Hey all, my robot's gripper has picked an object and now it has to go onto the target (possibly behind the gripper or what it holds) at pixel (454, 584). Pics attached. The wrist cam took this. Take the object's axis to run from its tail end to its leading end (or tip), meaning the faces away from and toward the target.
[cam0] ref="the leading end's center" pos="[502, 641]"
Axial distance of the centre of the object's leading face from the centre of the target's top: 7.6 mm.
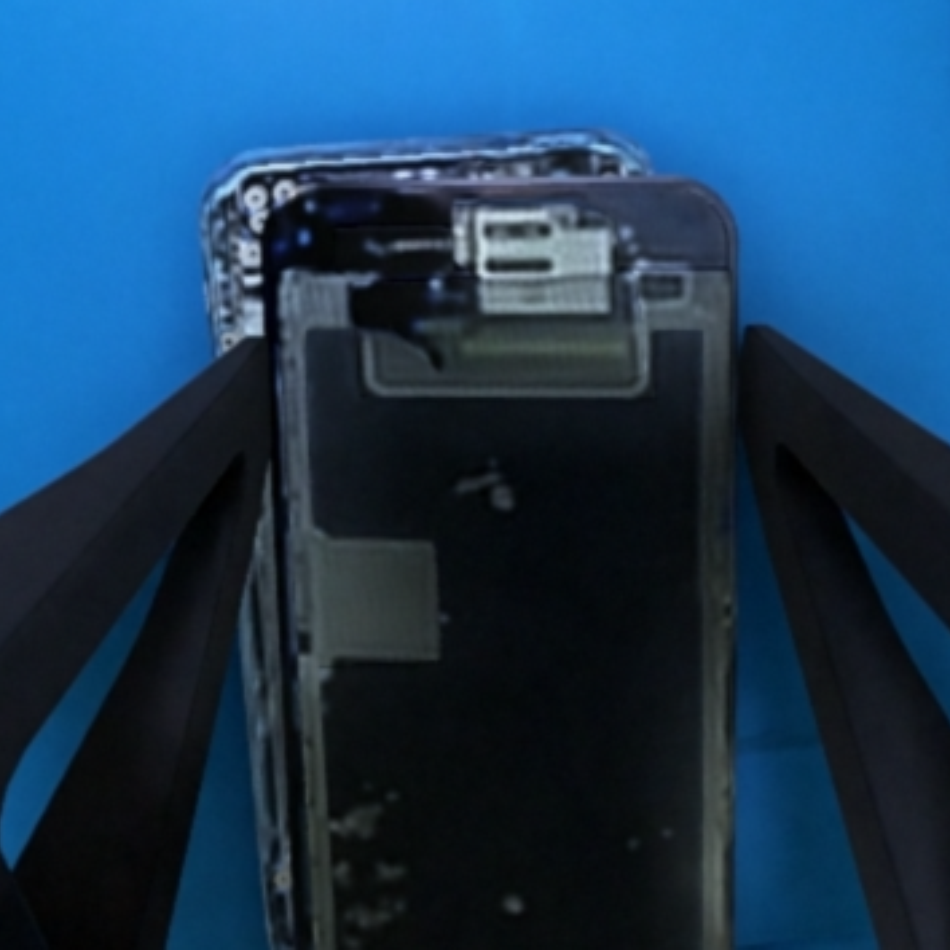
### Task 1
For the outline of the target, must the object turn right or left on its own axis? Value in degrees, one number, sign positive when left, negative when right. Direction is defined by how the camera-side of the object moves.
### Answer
1.2
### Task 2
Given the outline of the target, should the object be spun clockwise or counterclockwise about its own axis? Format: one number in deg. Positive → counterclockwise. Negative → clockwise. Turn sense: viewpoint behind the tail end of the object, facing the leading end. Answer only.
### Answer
1.2
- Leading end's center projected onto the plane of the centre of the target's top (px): [496, 602]
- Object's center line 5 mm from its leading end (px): [502, 669]
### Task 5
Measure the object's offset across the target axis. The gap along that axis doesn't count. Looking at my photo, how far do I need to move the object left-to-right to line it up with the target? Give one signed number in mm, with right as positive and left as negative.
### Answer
-6.0 mm
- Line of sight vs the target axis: 39.0°
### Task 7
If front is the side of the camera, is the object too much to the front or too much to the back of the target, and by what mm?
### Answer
Too much to the back, 4.1 mm.
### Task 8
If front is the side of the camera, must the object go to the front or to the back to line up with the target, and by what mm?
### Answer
To the front, 4.1 mm.
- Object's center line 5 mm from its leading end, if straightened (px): [507, 670]
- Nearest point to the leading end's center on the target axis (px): [458, 623]
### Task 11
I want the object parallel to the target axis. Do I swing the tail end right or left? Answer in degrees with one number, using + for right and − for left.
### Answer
7.9
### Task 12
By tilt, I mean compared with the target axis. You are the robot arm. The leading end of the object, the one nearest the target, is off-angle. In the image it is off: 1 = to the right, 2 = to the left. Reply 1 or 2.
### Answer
1
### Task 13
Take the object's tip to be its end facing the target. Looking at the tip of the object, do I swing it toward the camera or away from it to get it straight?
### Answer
Toward
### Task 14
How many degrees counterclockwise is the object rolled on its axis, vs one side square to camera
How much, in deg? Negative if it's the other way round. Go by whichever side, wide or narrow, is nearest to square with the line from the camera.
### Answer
2.1
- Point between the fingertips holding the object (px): [501, 367]
